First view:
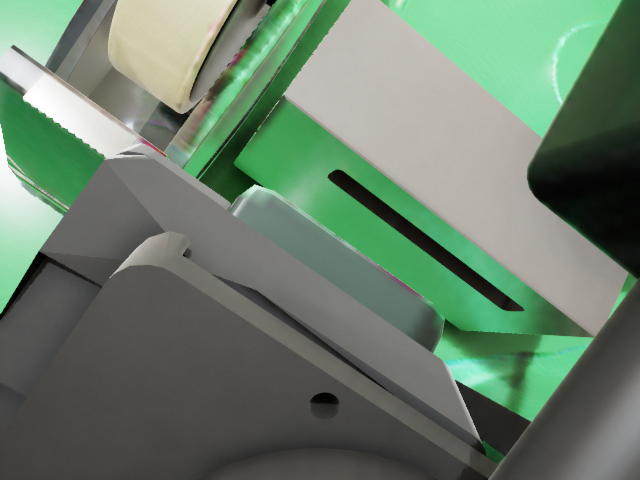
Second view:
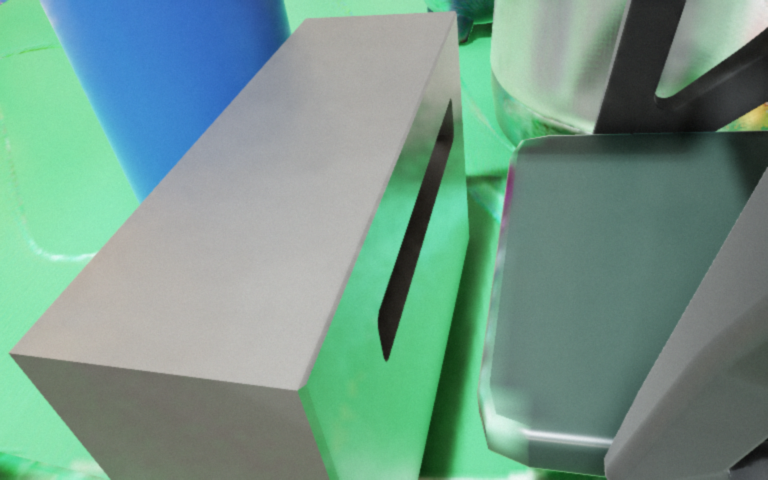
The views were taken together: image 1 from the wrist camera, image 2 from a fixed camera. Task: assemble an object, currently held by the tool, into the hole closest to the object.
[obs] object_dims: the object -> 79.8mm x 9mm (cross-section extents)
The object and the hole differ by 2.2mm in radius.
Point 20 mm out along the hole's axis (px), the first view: (399, 293)

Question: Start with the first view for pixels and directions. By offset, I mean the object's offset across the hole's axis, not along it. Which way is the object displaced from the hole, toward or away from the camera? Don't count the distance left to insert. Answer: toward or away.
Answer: toward

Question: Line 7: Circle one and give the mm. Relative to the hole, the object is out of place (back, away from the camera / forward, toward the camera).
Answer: Forward, toward the camera, 11.8 mm
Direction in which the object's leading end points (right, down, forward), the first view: [0.50, -0.81, 0.30]
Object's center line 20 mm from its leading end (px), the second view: (608, 265)
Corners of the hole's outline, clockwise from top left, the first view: (324, 176), (338, 167), (527, 311), (504, 311)
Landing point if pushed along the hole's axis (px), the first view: (381, 203)
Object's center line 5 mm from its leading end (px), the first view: (345, 263)

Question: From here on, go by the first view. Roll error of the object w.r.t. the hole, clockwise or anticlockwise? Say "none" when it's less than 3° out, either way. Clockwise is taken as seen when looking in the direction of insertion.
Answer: none

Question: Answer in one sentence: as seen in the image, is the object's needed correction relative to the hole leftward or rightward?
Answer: Its needed correction is rightward.

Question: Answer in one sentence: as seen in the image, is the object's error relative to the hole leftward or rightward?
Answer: Its error is leftward.

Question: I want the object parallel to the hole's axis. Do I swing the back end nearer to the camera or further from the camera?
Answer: Further

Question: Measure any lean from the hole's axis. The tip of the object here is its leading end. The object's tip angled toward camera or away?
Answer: away
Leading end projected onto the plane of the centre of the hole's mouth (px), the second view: (401, 255)
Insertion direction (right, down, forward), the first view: [0.52, -0.81, 0.27]
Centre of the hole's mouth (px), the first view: (427, 244)
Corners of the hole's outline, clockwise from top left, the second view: (451, 94), (454, 136), (385, 368), (375, 319)
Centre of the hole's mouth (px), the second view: (424, 205)
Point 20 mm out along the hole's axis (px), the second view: (512, 209)
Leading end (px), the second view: (497, 261)
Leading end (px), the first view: (353, 250)

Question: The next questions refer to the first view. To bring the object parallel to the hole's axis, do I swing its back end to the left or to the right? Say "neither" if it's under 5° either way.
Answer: neither

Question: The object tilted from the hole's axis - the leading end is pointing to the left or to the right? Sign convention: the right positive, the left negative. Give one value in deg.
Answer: -1
